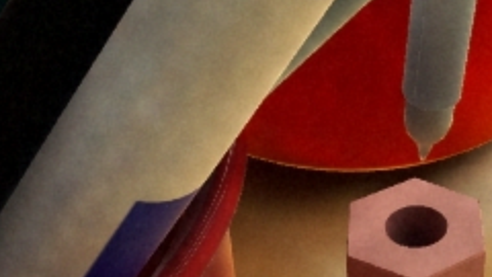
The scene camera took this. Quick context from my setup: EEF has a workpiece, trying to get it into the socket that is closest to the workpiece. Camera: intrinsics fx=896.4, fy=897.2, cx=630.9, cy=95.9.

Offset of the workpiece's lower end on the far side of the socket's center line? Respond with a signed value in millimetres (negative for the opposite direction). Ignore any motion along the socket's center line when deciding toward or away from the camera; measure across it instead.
4.8
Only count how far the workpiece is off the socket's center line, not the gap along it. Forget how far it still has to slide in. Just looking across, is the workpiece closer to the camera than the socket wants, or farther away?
farther away
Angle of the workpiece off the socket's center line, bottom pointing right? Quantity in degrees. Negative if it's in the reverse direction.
-4
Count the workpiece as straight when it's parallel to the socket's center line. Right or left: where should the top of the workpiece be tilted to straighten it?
left
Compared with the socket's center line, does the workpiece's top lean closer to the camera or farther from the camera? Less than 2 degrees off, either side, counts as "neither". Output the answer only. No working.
Closer
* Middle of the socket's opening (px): (416, 226)
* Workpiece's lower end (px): (422, 159)
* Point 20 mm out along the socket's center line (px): (420, 120)
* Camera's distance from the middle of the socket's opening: 14.1 cm
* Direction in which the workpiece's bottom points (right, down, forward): [-0.24, 0.73, 0.64]
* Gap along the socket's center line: 9.1 mm
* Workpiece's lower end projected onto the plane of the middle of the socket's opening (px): (420, 204)
